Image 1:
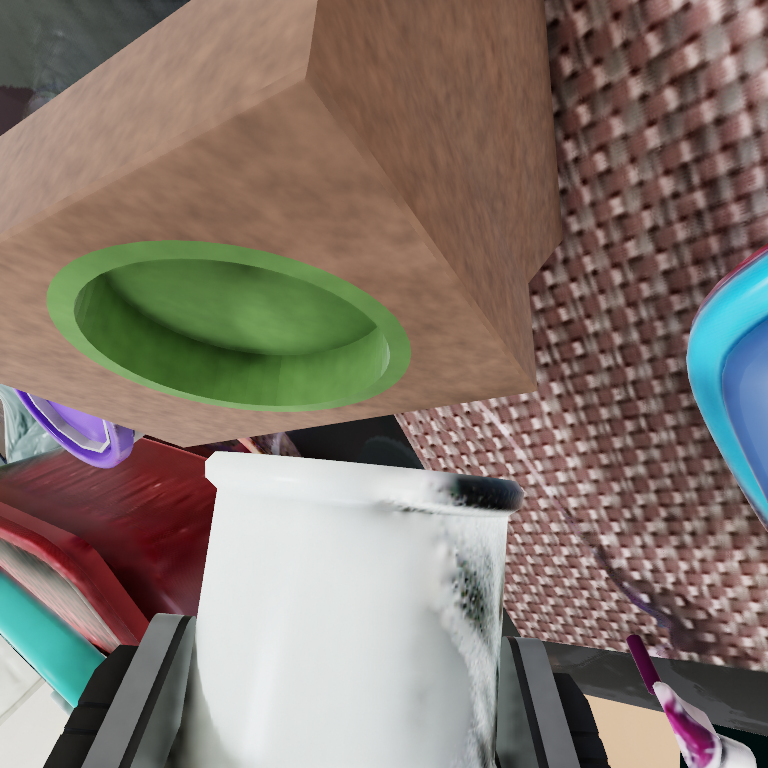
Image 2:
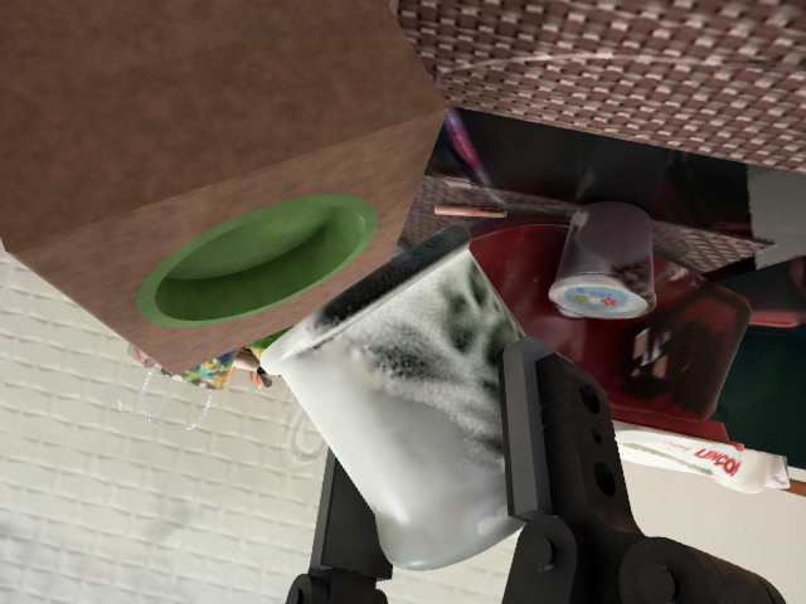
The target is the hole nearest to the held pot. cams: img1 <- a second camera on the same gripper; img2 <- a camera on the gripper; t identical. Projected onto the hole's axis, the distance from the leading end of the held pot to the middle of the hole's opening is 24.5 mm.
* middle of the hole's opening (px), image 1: (241, 351)
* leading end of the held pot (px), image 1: (366, 467)
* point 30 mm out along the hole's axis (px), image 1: (218, 483)
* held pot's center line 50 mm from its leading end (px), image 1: (340, 725)
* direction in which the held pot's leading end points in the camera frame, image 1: [0.10, -0.98, 0.18]
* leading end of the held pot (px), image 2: (361, 290)
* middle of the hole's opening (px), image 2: (268, 268)
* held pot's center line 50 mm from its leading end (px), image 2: (466, 445)
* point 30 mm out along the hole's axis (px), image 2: (307, 355)
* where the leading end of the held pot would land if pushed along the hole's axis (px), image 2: (323, 213)
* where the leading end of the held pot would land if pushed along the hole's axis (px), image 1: (372, 364)

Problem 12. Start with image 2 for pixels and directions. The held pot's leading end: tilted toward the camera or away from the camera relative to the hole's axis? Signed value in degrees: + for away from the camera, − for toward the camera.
-11.1

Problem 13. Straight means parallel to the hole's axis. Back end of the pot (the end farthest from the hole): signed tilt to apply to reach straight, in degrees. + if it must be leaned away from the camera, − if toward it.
-11.1°

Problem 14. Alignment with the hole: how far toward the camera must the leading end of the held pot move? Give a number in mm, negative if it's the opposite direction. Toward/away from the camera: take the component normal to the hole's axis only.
-21

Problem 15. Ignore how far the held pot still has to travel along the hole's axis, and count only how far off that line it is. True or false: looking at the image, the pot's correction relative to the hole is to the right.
False

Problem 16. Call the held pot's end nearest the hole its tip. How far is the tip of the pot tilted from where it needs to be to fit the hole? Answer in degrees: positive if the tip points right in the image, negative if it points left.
-8.5°

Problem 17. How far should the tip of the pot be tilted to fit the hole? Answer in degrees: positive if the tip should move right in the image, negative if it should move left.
+8.5°

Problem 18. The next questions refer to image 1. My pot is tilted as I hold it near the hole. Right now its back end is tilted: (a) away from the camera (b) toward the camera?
a

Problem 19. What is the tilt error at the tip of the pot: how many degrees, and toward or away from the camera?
13.9° toward the camera
